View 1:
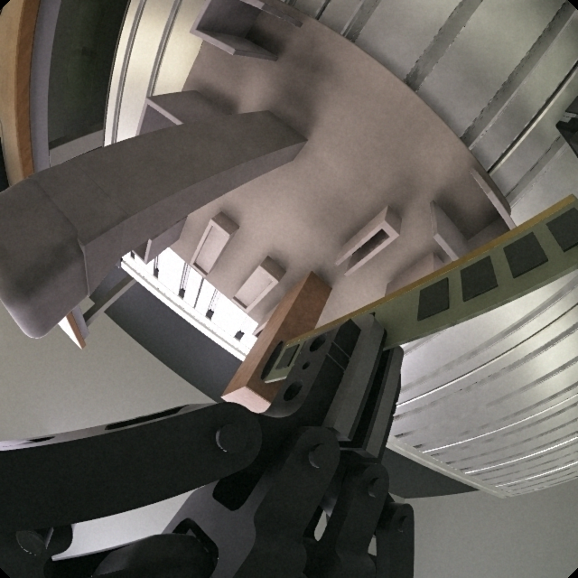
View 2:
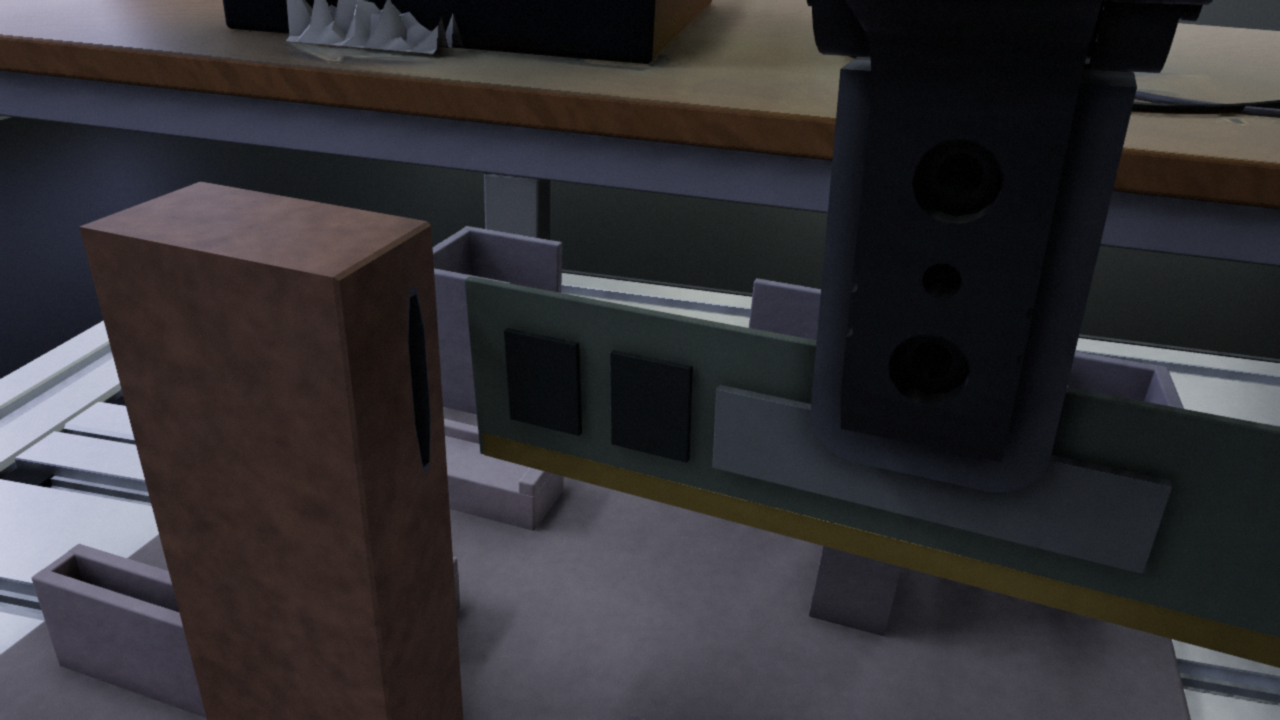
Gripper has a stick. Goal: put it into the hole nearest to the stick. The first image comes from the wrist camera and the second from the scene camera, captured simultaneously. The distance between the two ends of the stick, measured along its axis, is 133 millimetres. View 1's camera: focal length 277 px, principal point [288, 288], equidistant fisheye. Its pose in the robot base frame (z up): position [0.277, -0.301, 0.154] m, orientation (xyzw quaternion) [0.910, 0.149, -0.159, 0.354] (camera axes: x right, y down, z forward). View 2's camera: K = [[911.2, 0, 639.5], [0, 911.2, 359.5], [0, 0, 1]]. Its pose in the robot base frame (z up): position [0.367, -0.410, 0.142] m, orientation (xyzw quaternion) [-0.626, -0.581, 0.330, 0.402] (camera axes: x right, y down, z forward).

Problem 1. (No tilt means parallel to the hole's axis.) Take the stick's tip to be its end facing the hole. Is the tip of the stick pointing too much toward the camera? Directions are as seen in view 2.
No

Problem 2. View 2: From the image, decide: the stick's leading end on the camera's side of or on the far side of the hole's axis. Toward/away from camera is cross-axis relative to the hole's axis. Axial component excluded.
camera's side
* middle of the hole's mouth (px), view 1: [272, 359]
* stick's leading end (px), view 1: [277, 361]
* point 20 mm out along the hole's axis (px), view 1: [293, 347]
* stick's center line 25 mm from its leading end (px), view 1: [310, 349]
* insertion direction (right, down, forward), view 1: [-0.53, 0.48, 0.70]
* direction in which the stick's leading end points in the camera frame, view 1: [-0.57, 0.39, 0.72]
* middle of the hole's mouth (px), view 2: [420, 384]
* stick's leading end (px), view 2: [474, 368]
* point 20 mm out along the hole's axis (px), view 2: [558, 416]
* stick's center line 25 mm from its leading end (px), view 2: [654, 409]
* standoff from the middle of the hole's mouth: 8.3 mm
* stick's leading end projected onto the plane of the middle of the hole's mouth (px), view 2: [417, 356]
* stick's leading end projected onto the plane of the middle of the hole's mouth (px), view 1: [269, 365]

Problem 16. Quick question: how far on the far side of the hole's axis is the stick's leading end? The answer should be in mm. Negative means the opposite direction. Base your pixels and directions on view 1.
-3.8

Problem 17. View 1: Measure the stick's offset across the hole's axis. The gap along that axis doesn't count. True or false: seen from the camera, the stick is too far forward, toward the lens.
True
